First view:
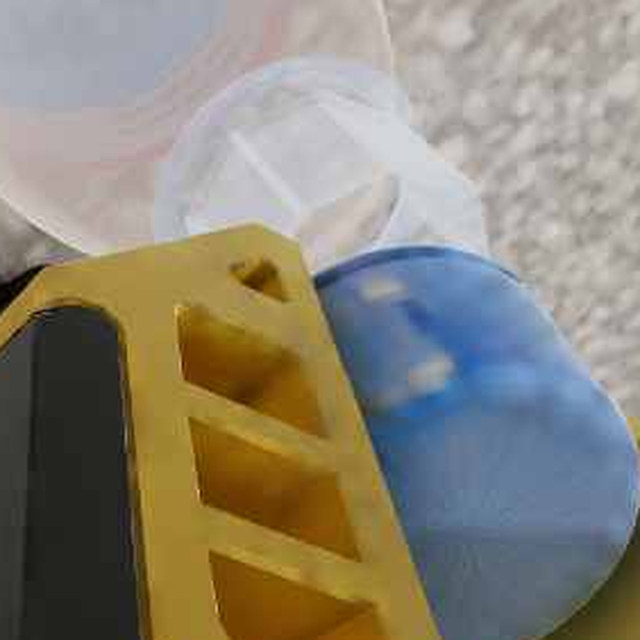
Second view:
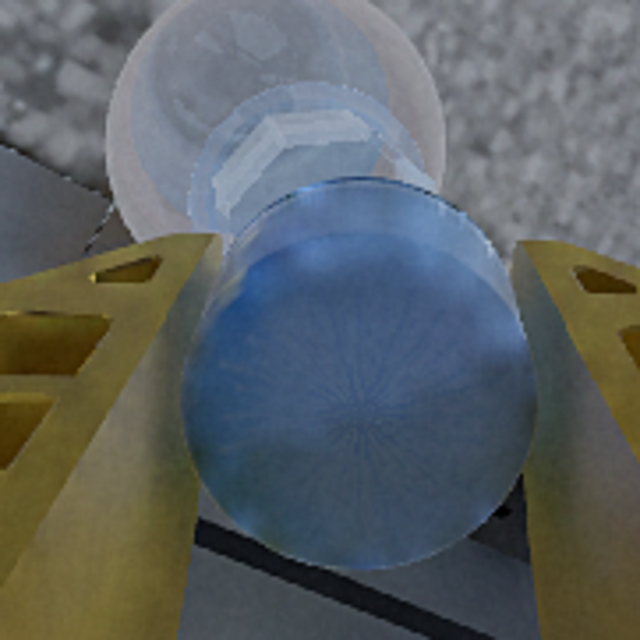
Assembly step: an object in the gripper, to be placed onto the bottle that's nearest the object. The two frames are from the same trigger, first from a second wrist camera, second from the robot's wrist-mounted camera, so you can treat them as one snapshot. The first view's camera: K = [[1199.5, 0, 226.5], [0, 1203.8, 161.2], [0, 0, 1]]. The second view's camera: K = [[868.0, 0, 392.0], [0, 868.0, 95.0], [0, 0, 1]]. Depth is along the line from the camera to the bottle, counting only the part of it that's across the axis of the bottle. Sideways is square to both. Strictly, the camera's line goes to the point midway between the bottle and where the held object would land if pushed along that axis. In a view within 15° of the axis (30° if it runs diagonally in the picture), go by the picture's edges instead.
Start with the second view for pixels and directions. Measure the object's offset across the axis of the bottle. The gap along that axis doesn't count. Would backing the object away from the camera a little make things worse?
Yes
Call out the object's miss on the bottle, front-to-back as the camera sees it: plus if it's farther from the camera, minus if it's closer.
+6.9 mm
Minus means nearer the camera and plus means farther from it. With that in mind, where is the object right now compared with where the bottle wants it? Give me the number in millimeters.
+6.9 mm
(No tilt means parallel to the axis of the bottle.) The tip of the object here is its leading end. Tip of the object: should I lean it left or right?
Left.
